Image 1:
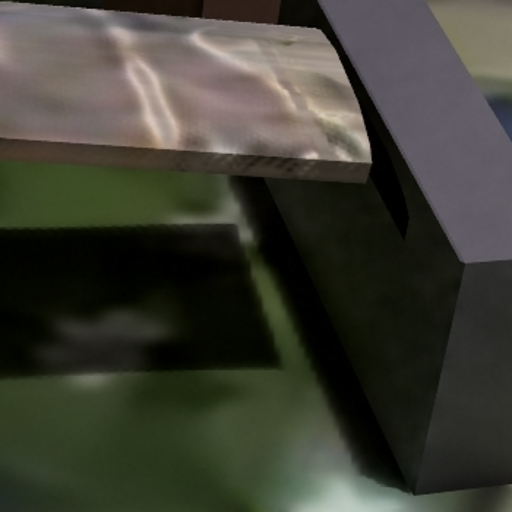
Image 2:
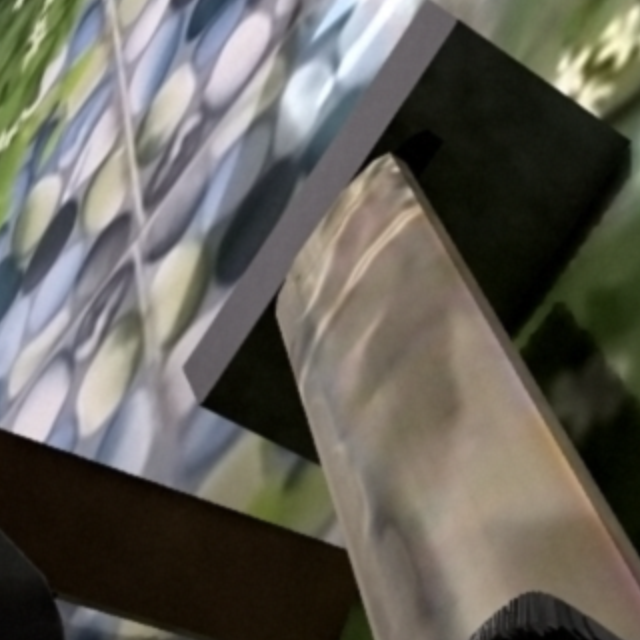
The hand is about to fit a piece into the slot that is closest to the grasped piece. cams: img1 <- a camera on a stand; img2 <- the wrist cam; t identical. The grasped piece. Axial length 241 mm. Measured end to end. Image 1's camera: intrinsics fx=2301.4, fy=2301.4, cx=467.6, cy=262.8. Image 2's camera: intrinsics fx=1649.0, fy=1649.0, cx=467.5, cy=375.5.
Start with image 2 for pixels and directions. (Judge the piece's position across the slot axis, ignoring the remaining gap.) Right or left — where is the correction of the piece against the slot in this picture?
Right

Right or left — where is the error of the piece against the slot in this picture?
Left

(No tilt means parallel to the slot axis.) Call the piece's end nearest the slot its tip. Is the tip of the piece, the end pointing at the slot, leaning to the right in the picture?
Yes

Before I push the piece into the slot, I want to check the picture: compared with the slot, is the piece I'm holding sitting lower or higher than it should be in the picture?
lower
